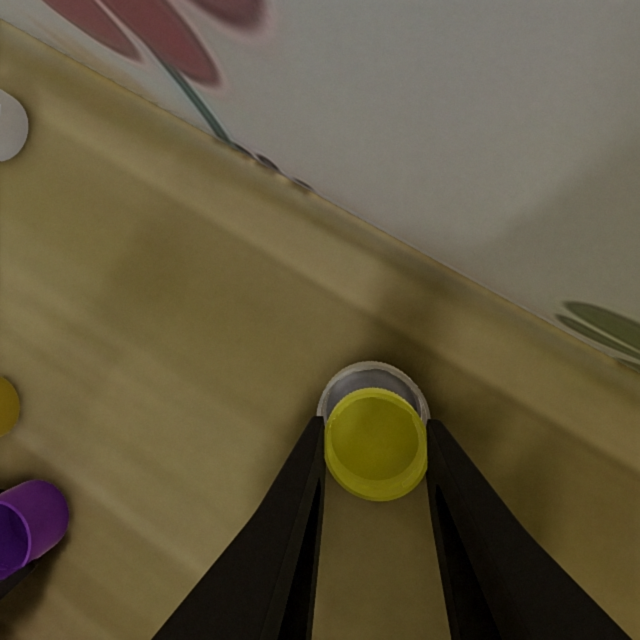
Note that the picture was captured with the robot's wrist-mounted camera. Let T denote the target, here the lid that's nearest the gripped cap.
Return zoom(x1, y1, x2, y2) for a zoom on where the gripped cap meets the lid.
zoom(290, 310, 490, 510)
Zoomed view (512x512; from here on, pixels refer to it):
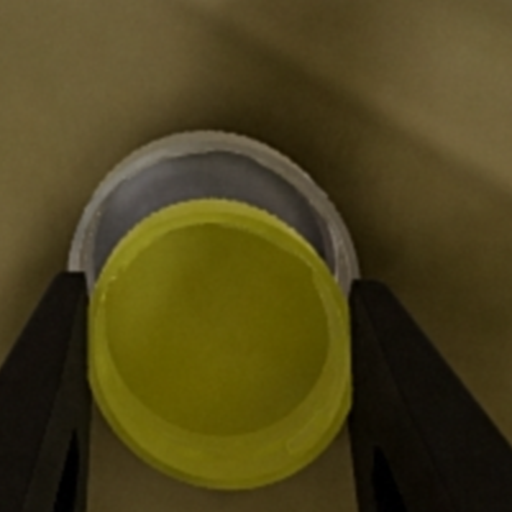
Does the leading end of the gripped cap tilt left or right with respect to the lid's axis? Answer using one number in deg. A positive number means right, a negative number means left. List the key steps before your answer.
Leading end at [214, 318]
10 mm back along its center line: [217, 347]
If it were straight, that would be at [219, 353]
The difference has a component of 0.6 px left
At about 9.14 px/mm, that's 0.6 / 9.14 = 0.1 mm
Its back end leans asin(0.1 / 10) = 1° that way, so its leading end points right
So: +1
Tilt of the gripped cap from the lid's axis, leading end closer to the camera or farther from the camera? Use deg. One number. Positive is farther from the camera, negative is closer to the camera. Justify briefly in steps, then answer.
Leading end at [214, 318]
10 mm back along its center line: [217, 347]
If it were straight, that would be at [219, 353]
The difference has a component of 6.4 px closer to the camera
At about 9.09 px/mm, that's 6.4 / 9.09 = 0.7 mm
Its back end leans asin(0.7 / 10) = 4° that way, so its leading end points farther from the camera
So: +4
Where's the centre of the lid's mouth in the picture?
[210, 285]
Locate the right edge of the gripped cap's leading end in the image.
[337, 307]
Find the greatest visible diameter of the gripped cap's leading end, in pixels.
252
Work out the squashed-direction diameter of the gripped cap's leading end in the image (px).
237
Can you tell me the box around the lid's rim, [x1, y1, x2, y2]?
[75, 148, 352, 421]
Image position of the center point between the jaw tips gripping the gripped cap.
[214, 308]
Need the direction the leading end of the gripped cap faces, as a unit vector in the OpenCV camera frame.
[0.14, 0.06, 0.99]
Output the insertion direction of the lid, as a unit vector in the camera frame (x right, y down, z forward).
[0.13, -0.01, 0.99]
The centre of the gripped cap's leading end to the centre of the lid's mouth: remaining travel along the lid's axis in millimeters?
11.0 mm
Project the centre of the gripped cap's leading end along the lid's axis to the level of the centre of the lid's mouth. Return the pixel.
[210, 287]
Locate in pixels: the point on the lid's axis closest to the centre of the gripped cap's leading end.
[214, 316]
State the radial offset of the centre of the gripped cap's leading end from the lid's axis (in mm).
0.3
